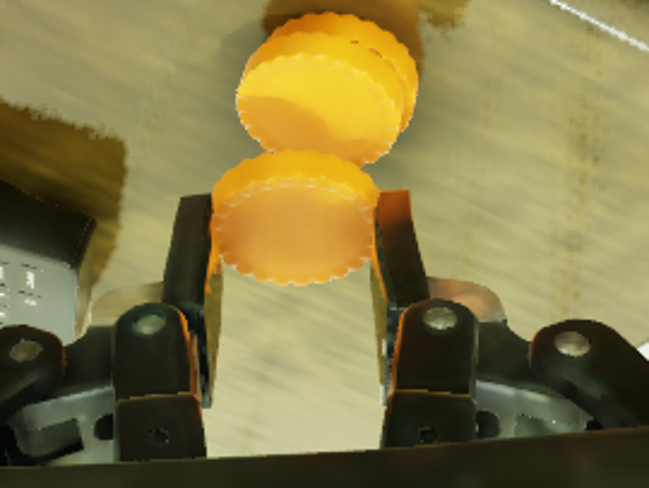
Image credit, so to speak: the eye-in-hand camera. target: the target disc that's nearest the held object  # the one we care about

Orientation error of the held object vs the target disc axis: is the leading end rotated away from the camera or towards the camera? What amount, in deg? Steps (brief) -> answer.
If it were straight, the held object would be seen about 53° from end-on
It's seen about 50° from end-on
Its back end leans 53 - 50 = 3° towards the camera, so its leading end points away from the camera
=> 3° away
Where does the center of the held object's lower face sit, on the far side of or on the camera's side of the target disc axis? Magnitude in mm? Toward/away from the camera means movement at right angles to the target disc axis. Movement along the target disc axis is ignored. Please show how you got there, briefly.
Leading end at (295, 206), target disc at (316, 117)
Gap along the axis ≈ 18.8 mm
Pushed straight on, it lands at (316, 132)
Its miss has a component of 14.5 px away from the camera
Scale that way ≈ 3.45 px/mm
Offset = 14.5 / 3.45 = 4.2 mm
=> 4.2 mm to the far side
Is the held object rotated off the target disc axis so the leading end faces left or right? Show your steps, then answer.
Leading end at (295, 206)
10 mm back along its center line: (295, 248)
If it were straight, that would be at (283, 248)
The difference has a component of 11.4 px right
At about 5.54 px/mm, that's 11.4 / 5.54 = 2.1 mm
Its back end leans asin(2.1 / 10) = 12° that way, so its leading end points left
=> Left
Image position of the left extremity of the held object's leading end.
(210, 196)
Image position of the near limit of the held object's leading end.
(310, 148)
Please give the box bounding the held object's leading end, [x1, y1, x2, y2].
[210, 147, 381, 258]
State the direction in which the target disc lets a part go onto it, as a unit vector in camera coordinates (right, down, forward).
[0.24, -0.79, 0.56]
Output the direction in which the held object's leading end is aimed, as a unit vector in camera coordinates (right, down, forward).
[0.03, -0.79, 0.61]
